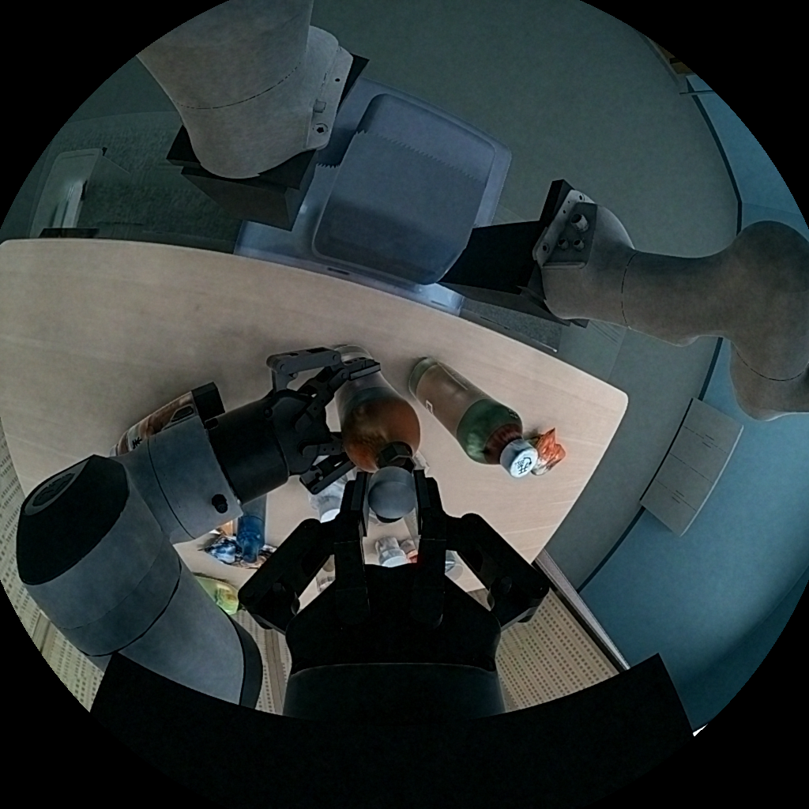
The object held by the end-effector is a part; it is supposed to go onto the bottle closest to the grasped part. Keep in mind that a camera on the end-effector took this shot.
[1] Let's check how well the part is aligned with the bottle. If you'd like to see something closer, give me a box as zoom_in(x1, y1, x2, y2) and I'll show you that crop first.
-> zoom_in(320, 440, 420, 540)
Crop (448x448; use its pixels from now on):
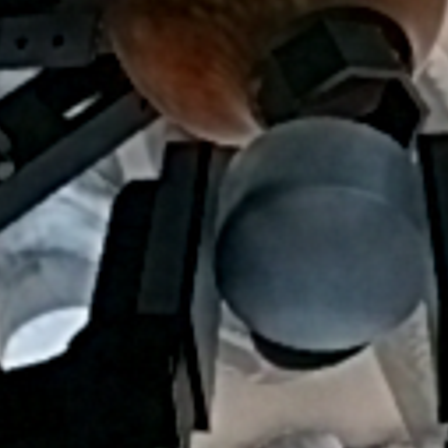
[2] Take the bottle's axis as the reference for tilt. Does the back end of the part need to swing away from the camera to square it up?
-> Yes
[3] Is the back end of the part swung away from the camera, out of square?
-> No
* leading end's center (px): (322, 198)
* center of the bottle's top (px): (355, 130)
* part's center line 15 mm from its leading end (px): (323, 265)
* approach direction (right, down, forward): [-0.33, -0.41, 0.85]
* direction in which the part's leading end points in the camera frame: [-0.04, -0.39, 0.92]
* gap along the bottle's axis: 11.7 mm
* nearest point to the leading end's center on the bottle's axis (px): (381, 177)
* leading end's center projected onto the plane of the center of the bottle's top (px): (299, 150)
